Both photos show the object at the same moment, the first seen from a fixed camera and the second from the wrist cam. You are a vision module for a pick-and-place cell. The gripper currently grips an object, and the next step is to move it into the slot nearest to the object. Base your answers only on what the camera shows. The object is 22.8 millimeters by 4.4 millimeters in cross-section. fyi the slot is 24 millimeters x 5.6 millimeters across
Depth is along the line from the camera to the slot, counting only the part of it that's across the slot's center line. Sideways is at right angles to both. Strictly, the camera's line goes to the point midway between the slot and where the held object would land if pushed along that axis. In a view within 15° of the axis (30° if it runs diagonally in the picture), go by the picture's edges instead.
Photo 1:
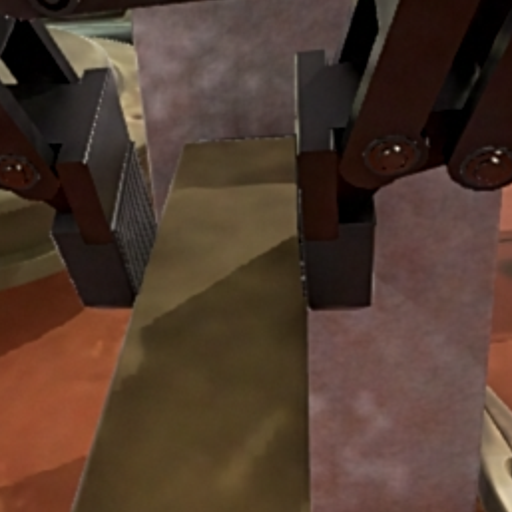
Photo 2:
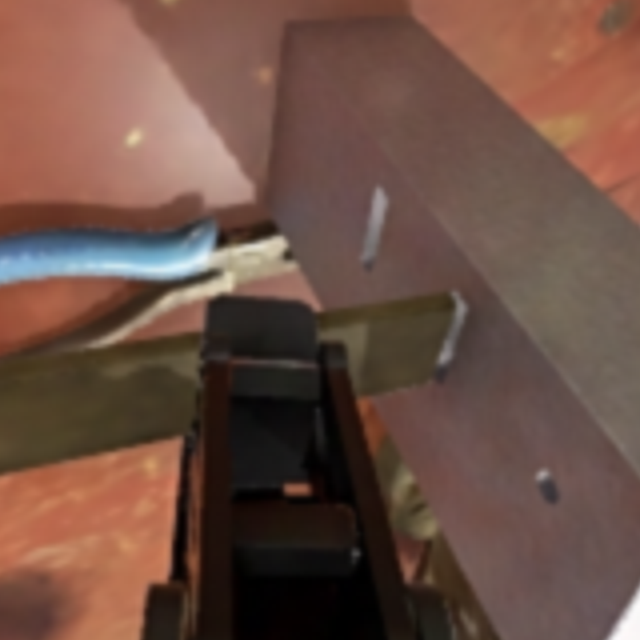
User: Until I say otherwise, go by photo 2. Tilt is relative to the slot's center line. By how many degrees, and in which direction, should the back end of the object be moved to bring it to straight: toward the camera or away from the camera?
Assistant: 2°, away from the camera

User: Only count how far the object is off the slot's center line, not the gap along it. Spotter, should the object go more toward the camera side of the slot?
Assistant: No

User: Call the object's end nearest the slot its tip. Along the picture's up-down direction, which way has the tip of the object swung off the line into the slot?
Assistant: Downward

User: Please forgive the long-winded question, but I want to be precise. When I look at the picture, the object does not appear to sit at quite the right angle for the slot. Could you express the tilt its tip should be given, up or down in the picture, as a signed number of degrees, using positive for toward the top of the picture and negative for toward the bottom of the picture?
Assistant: +4°

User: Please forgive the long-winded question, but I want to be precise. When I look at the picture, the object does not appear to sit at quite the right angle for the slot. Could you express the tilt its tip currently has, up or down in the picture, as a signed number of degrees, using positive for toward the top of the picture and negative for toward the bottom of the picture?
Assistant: -4°
